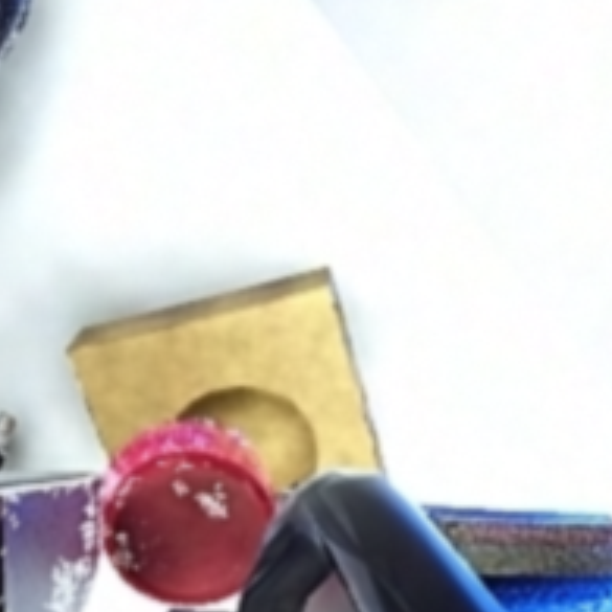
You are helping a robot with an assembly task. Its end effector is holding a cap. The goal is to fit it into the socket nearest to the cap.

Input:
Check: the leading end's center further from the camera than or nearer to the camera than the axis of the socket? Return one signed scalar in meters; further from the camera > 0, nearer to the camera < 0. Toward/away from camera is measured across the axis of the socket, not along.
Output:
-0.0069

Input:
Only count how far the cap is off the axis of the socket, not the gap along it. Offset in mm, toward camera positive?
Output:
6.9 mm

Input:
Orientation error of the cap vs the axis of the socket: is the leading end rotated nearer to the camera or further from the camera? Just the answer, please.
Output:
Further

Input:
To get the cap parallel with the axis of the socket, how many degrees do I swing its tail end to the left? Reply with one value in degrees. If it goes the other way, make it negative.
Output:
+6

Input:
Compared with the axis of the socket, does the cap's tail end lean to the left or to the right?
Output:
Right
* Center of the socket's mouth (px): (242, 455)
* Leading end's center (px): (186, 492)
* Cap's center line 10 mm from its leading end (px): (185, 512)
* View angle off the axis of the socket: 30°
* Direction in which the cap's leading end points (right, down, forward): [0.00, -0.04, 1.00]
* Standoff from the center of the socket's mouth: 0.0316 m
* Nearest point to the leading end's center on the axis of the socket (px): (226, 531)
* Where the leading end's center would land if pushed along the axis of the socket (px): (208, 419)
